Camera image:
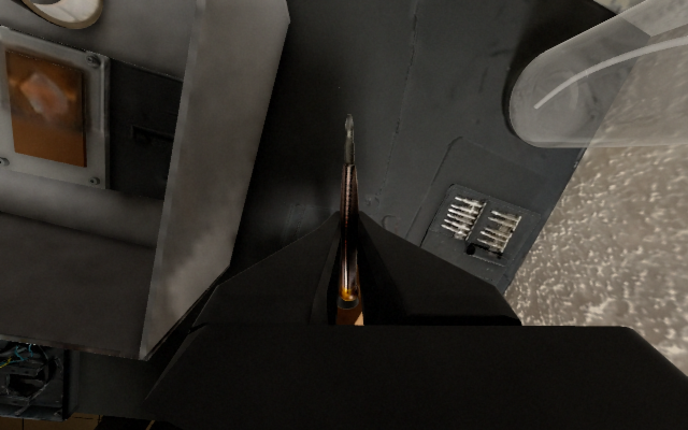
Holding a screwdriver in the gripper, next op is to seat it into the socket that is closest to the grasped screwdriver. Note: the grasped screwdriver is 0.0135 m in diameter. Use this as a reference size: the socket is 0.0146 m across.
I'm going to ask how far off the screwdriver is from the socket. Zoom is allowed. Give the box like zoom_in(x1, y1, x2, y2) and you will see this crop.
zoom_in(300, 200, 430, 330)
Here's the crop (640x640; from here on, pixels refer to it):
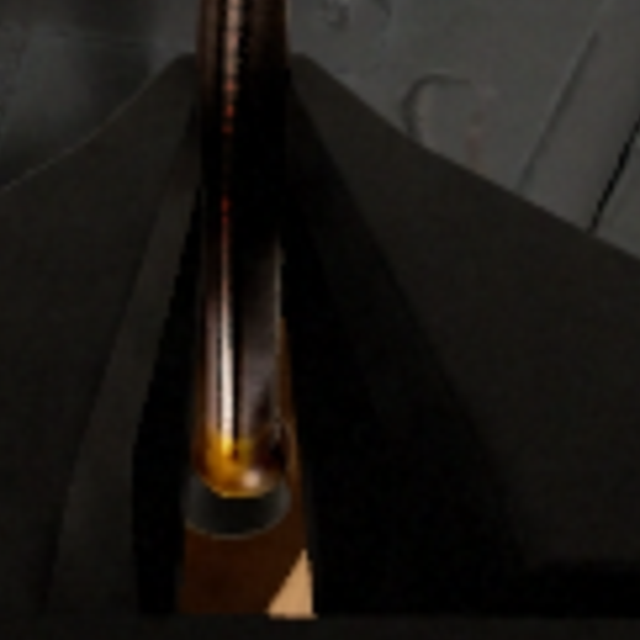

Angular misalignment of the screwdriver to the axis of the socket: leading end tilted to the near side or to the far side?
far side

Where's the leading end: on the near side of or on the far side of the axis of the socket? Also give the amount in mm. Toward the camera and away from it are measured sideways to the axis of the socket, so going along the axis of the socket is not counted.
far side, 1.7 mm

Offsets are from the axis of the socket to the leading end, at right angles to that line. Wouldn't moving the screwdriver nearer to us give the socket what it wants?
Yes

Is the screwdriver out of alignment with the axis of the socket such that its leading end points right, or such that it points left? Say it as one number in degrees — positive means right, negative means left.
0

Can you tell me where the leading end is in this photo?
(241, 458)

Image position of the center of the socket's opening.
(230, 497)

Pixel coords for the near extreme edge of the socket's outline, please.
(230, 534)

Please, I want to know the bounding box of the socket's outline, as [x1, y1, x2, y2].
[177, 463, 284, 534]

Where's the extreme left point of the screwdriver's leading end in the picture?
(191, 458)

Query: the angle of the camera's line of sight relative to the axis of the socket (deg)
53°

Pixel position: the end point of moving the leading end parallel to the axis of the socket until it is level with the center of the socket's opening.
(242, 489)

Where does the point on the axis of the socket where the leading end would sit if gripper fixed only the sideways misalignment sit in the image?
(230, 466)

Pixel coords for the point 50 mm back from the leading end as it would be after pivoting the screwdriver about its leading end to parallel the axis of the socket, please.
(237, 102)
